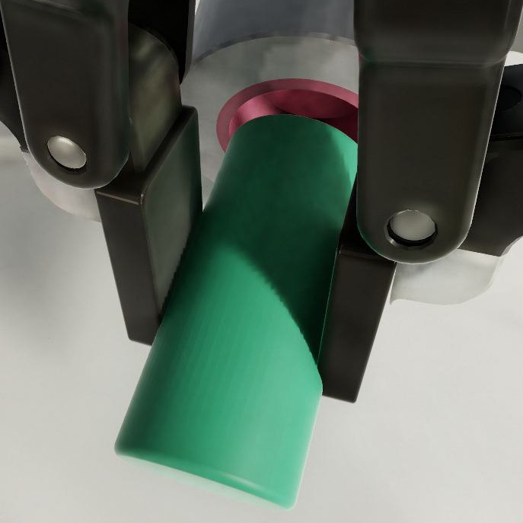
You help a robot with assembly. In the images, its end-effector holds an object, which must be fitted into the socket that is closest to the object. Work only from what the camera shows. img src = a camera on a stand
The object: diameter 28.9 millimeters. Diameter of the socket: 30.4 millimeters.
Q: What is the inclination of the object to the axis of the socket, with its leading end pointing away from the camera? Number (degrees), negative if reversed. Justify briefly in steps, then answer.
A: If it were straight, the object would be seen about 54° from end-on
It's seen about 55° from end-on
Its back end leans 55 - 54 = 1° further from the camera, so its leading end points nearer to the camera
So: -1
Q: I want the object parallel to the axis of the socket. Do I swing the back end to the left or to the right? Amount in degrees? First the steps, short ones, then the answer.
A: Leading end at (300,161)
50 mm back along its center line: (224,409)
If it were straight, that would be at (258,417)
The difference has a component of 35.2 px to the left
At about 6.32 px/mm, that's 35.2 / 6.32 = 5.6 mm
Its back end leans asin(5.6 / 50) = 6° that way, so its leading end points to the right
So: Right, 6°
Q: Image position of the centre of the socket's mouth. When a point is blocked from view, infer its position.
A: (303,143)
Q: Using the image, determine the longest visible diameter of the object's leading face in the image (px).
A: 147 px
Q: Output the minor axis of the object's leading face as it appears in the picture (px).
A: 85 px
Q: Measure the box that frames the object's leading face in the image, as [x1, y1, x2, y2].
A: [230, 110, 373, 202]
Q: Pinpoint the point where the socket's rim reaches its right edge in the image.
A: (379,155)
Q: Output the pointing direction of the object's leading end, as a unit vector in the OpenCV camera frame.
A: [0.28, -0.85, 0.44]
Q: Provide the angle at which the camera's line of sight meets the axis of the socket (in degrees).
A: 52°
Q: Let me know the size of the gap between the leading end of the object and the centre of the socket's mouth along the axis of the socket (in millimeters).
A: 4.3 mm
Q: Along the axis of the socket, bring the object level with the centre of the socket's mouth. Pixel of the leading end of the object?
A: (303,143)
